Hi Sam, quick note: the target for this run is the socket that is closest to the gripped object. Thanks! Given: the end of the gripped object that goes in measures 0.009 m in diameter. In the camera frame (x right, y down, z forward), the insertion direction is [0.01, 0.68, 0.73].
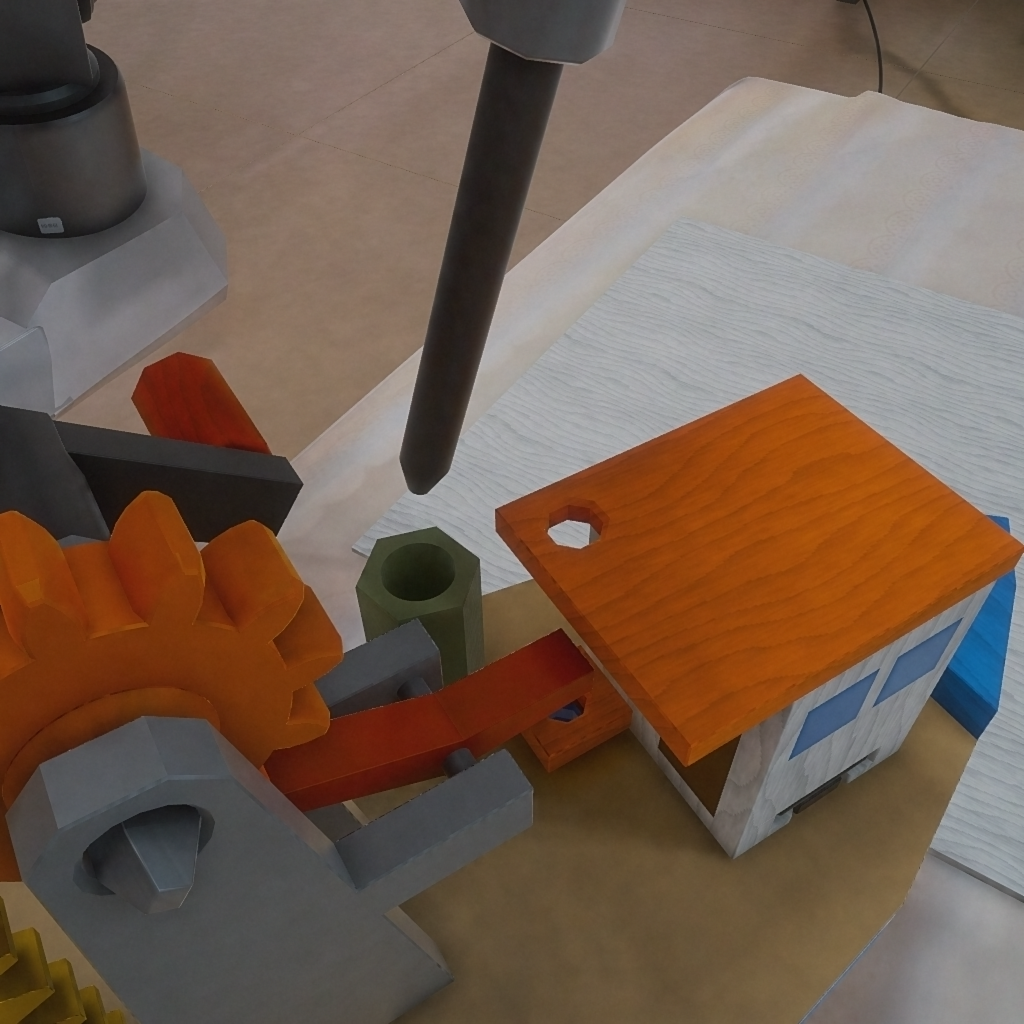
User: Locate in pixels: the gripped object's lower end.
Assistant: (418, 487)
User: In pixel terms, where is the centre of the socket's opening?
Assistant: (418, 571)
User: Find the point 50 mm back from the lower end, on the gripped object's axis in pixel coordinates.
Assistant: (478, 250)
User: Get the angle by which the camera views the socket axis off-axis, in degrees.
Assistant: 40 degrees
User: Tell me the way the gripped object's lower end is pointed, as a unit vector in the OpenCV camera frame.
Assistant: [-0.24, 0.64, 0.73]
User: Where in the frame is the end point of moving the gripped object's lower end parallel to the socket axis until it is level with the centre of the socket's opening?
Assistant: (424, 542)
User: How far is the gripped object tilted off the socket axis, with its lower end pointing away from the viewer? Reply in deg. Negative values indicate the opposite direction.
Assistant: 4
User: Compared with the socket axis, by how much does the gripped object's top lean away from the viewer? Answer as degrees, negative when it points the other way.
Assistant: -4
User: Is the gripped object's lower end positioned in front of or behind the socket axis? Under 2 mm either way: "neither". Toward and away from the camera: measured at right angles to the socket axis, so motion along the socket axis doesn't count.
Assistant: behind
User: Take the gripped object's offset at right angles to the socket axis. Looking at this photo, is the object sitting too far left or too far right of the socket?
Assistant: It's sitting too far right.
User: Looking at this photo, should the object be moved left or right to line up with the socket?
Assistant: It should be moved left.
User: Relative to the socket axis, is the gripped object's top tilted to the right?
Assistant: yes
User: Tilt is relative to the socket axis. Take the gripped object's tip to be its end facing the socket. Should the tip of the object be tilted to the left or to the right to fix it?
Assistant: The tip should be tilted to the right.
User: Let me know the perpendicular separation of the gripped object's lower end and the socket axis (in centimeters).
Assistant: 0.70 cm
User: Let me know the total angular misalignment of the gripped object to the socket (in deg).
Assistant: 14 degrees
